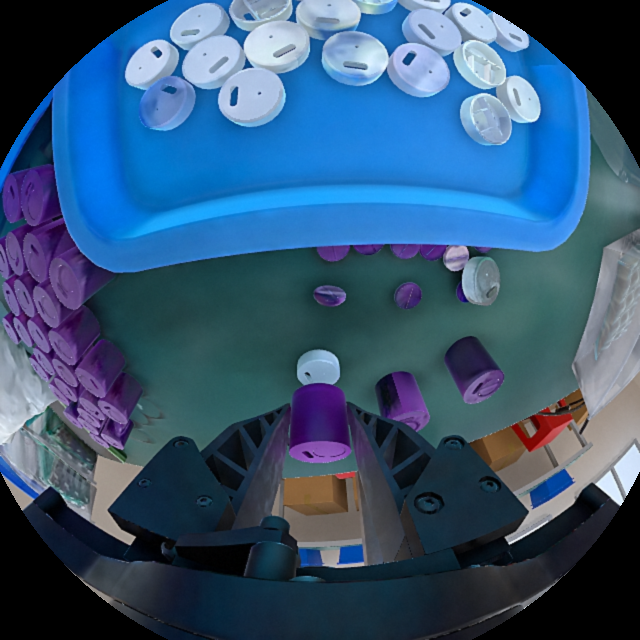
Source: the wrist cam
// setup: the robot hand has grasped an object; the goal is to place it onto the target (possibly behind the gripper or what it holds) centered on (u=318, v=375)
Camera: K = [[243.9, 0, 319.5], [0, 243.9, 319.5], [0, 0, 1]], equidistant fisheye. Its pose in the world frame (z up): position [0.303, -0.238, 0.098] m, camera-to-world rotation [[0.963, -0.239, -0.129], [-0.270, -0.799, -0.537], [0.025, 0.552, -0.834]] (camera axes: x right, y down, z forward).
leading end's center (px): (318, 398)
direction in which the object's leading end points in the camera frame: [-0.03, -0.61, 0.79]
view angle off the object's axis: 56 deg

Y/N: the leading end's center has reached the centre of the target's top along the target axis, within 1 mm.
no
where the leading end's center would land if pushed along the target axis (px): (318, 381)
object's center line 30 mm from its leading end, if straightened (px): (320, 451)

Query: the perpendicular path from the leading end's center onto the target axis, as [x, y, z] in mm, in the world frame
[1.7, 4.9, 0.0]

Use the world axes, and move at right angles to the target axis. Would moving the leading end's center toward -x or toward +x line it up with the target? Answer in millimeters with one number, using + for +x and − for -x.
1.7

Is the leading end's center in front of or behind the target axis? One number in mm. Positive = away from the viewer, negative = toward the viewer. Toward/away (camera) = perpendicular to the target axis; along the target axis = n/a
5.1

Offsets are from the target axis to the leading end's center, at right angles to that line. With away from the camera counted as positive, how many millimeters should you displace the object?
-5.1 mm

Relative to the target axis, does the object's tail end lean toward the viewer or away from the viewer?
away

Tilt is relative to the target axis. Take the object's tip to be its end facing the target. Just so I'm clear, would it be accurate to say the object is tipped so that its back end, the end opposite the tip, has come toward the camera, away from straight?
No

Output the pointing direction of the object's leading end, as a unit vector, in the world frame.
[0.02, 0.07, -1.00]

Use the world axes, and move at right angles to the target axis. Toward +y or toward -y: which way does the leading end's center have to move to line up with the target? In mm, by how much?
+y, 4.9 mm
